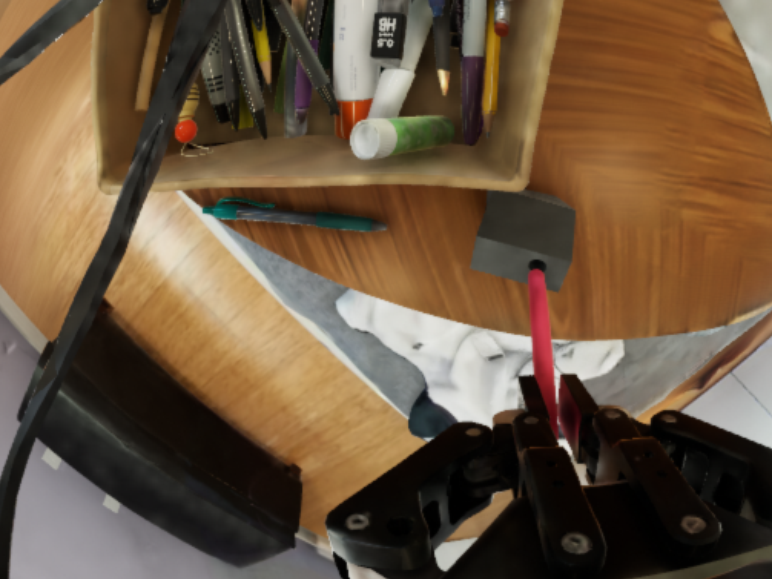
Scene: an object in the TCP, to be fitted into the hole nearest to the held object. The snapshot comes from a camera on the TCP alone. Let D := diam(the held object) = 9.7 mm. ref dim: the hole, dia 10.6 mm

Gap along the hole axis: 9.1 mm
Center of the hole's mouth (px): (537, 266)
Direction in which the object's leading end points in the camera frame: [0.03, -0.78, 0.63]
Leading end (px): (535, 272)
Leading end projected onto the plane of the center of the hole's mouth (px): (537, 262)
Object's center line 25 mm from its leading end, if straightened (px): (529, 306)
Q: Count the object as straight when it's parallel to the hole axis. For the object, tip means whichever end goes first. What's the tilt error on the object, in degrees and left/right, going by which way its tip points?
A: 11° left
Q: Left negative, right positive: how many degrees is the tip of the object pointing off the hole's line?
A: -11°
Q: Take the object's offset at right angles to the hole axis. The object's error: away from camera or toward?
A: Toward the camera.
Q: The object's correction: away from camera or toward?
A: Away from the camera.
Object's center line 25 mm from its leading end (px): (538, 306)
